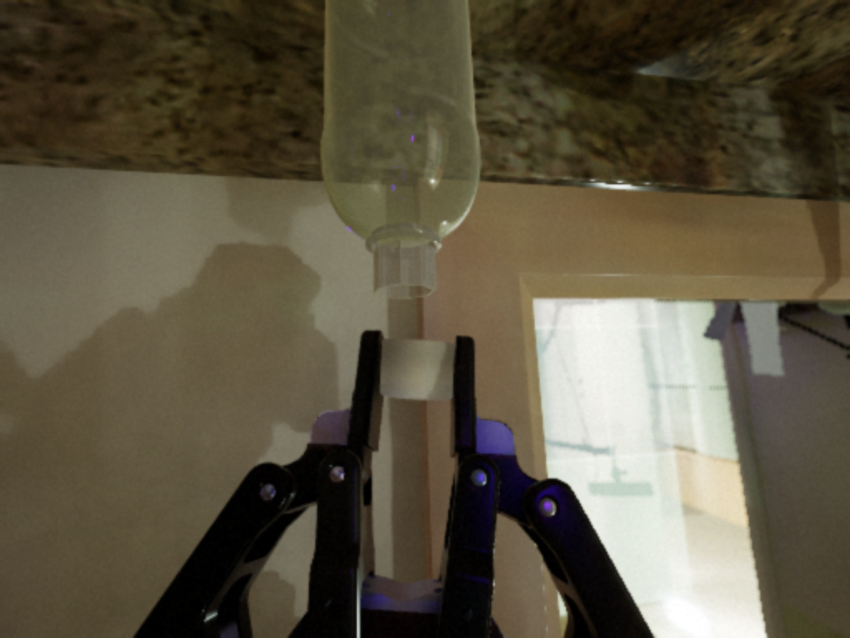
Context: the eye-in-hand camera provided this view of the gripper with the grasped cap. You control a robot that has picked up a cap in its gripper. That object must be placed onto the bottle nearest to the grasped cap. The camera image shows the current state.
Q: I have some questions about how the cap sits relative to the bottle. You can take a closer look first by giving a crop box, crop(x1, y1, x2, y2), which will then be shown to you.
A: crop(300, 260, 490, 450)
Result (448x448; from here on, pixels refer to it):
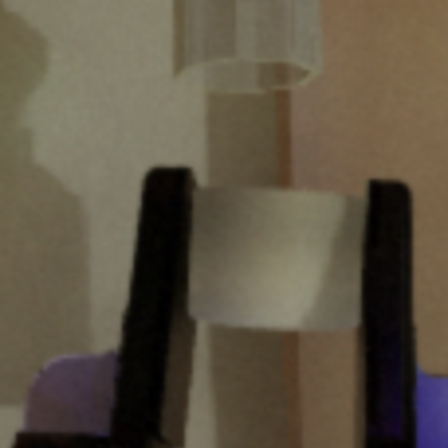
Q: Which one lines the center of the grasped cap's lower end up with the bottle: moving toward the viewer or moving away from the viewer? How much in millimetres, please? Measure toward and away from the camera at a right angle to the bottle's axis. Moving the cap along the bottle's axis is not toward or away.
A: Can't tell exactly from this view: probably between 12.0 mm toward and 1.0 mm toward. A closer look or another angle would help.
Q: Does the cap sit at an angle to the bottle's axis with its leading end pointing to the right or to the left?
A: Right
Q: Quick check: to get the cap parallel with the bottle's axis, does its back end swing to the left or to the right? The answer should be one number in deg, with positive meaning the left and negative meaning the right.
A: -5
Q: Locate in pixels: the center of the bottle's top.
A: (247, 76)
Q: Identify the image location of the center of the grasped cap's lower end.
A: (281, 196)
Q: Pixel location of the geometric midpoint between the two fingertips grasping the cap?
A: (280, 193)
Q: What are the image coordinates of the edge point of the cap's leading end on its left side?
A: (190, 190)
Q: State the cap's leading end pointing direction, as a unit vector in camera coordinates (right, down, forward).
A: [0.06, -0.99, 0.14]
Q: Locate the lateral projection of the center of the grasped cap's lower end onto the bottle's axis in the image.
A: (251, 194)
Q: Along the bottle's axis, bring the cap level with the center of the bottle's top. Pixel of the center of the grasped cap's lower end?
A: (277, 80)
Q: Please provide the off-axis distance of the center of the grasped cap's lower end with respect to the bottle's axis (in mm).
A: 5.5 mm
